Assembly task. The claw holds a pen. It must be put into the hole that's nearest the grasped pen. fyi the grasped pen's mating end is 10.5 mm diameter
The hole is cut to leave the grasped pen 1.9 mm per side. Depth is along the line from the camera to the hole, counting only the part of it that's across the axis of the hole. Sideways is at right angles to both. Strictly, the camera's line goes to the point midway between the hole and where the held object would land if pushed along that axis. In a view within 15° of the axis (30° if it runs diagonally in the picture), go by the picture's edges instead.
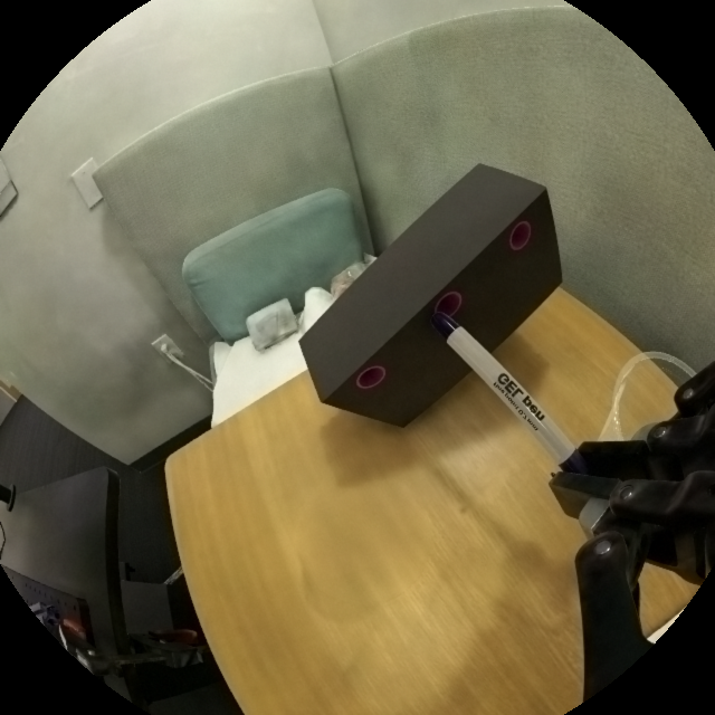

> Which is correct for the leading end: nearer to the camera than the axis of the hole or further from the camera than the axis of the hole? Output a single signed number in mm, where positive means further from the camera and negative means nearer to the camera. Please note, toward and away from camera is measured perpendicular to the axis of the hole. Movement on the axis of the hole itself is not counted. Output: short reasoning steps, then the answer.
Leading end at (434, 315), hole at (448, 305)
Gap along the axis ≈ 1.8 mm
Pushed straight in, it lands at (432, 313)
Its miss has a component of 5.8 px nearer to the camera
Scale that way ≈ 1.23 px/mm
Offset = 5.8 / 1.23 = 4.7 mm
Answer: -4.7
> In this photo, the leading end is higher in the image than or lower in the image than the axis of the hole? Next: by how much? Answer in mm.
Lower, 8.6 mm
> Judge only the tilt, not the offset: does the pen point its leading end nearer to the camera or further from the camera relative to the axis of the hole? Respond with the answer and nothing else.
Nearer
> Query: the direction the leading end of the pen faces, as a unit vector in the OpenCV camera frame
[-0.55, -0.69, 0.47]
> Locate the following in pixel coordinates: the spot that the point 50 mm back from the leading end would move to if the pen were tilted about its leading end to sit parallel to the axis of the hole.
(499, 389)
